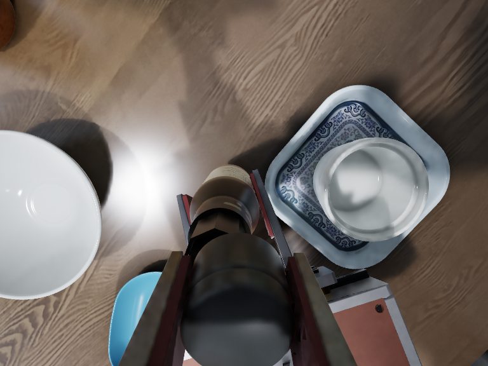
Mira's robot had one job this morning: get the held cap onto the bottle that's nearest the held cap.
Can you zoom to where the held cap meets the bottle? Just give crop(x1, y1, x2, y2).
crop(120, 156, 330, 366)
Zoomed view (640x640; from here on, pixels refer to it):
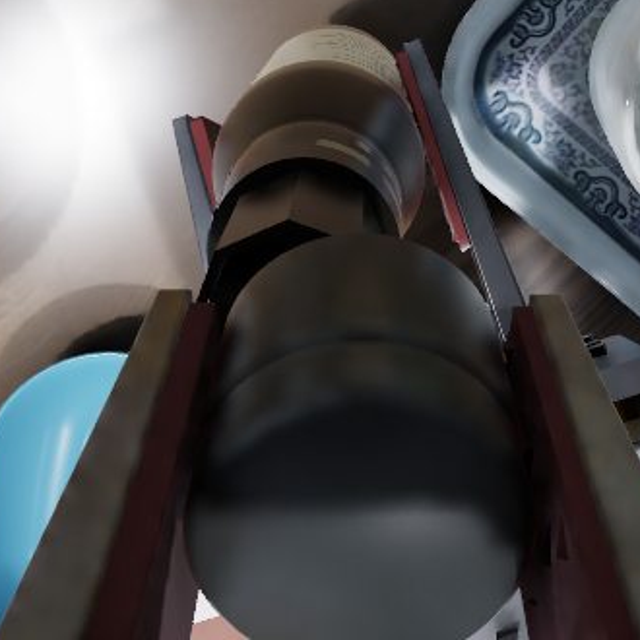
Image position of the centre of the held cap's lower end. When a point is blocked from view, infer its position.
(359, 358)
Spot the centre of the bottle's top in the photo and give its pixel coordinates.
(292, 318)
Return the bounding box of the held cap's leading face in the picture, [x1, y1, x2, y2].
[220, 233, 497, 473]
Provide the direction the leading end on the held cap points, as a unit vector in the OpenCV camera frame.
[-0.02, -0.29, 0.96]
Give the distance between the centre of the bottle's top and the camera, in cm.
11.6 cm
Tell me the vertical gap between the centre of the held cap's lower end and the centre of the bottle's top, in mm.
12 mm
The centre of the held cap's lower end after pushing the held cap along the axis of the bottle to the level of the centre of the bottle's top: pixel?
(359, 315)
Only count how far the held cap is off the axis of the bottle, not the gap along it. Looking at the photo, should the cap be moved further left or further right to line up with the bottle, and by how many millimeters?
Further left, 8 mm
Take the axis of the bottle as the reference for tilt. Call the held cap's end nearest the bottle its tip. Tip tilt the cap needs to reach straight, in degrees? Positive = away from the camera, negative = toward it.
+8°
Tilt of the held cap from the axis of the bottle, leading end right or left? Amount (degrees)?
Left, 1°
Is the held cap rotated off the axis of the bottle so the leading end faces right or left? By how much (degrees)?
Left, 1°
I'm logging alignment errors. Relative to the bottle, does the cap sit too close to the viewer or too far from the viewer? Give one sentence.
It sits too close to the viewer.
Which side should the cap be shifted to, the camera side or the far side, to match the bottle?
The far side, 1 mm.
